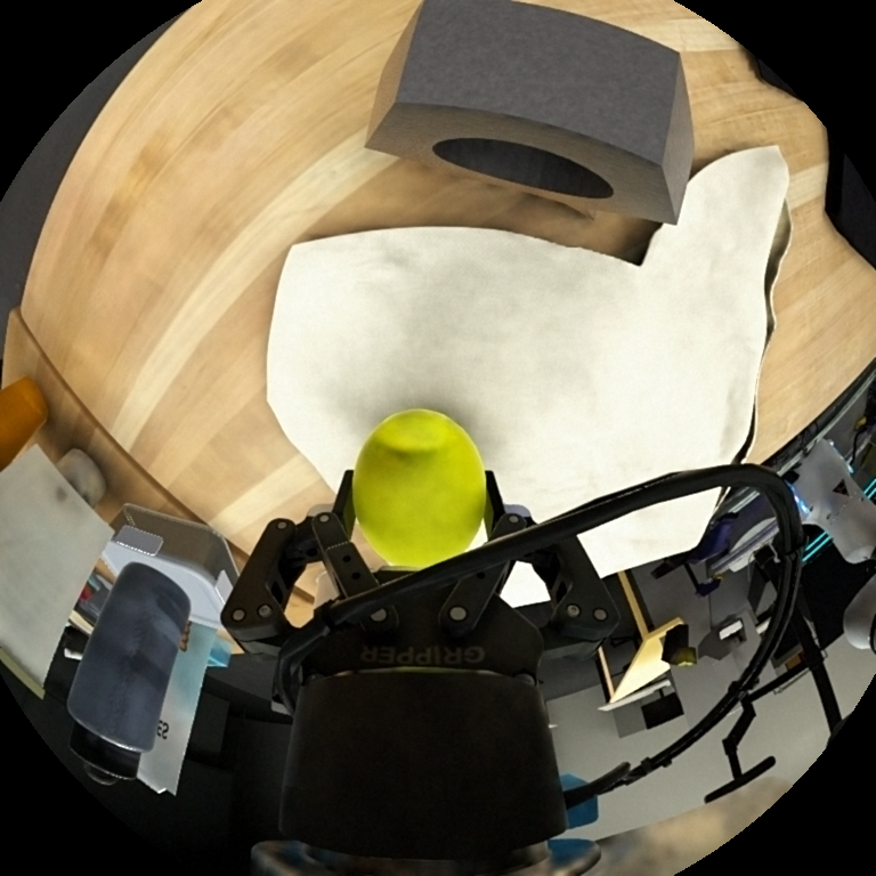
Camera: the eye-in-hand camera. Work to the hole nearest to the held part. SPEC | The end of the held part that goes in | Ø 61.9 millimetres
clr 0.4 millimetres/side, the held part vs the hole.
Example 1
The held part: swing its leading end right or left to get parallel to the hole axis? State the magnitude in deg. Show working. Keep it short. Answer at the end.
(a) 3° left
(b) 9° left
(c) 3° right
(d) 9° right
Leading end at (416, 420)
50 mm back along its center line: (419, 493)
If it were straight, that would be at (402, 499)
The difference has a component of 15.3 px right
At about 1.88 px/mm, that's 15.3 / 1.88 = 8.1 mm
Its tail end leans asin(8.1 / 50) = 9° that way, so its leading end points left
Answer: d
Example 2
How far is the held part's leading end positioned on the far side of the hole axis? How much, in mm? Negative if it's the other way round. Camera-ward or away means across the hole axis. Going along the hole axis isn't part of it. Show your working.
Leading end at (416, 420), hole at (523, 169)
Gap along the axis ≈ 108.4 mm
Pushed straight in, it lands at (470, 157)
Its miss has a component of 0.5 px to the far side
Scale that way ≈ 0.59 px/mm
Offset = 0.5 / 0.59 = 0.8 mm
Answer: +0.8
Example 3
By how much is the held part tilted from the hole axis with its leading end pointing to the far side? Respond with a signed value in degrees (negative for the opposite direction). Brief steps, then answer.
Leading end at (416, 420)
50 mm back along its center line: (419, 493)
If it were straight, that would be at (402, 499)
The difference has a component of 8.2 px to the far side
At about 1.31 px/mm, that's 8.2 / 1.31 = 6.3 mm
Its tail end leans asin(6.3 / 50) = 7° that way, so its leading end points to the near side
Answer: -7
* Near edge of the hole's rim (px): (537, 148)
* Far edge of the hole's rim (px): (514, 182)
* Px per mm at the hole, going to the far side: 0.6
